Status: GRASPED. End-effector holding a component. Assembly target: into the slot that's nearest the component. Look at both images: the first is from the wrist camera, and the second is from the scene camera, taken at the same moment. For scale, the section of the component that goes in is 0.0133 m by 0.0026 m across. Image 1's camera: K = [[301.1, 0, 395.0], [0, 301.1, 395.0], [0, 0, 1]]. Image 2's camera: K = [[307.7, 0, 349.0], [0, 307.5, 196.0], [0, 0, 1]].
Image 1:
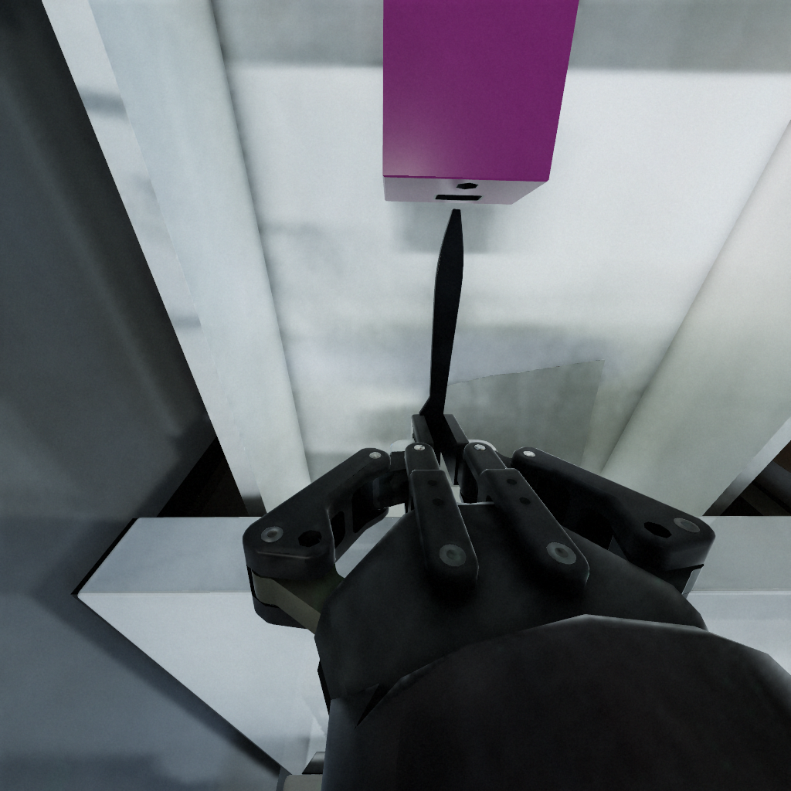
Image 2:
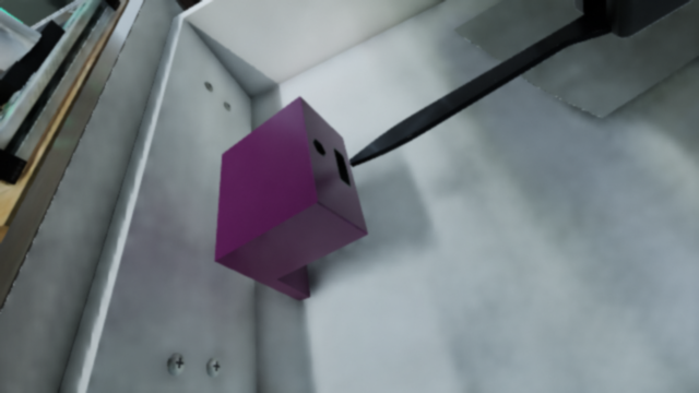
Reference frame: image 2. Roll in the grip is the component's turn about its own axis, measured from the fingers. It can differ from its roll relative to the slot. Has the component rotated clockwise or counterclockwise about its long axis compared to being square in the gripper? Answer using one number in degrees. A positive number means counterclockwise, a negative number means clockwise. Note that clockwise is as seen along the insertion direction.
-11
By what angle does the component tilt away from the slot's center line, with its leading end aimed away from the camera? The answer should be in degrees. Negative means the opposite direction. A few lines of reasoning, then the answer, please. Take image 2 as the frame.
If it were straight, the component would be seen about 73° from end-on
It's seen about 71° from end-on
Its back end leans 73 - 71 = 2° closer to the camera, so its leading end points farther from the camera
Final answer: +2
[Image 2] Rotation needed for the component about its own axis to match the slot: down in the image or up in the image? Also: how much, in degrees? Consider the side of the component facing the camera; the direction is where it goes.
down, 13 degrees
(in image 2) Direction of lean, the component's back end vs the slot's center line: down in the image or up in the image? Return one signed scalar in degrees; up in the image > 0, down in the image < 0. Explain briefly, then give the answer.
Leading end at (350, 163)
50 mm back along its center line: (454, 101)
If it were straight, that would be at (454, 101)
The difference has a component of 0.3 px down in the image
At about 2.55 px/mm, that's 0.3 / 2.55 = 0.1 mm
Its back end leans asin(0.1 / 50) = 0° that way
Final answer: 0
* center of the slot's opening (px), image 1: (457, 197)
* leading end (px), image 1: (456, 209)
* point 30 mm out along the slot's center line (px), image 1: (451, 272)
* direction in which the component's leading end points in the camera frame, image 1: [0.04, -0.94, -0.33]
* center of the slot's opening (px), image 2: (342, 167)
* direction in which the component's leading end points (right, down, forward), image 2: [-0.81, 0.45, 0.38]
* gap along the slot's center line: 4.3 mm
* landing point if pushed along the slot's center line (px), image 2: (343, 168)
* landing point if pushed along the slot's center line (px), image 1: (456, 198)
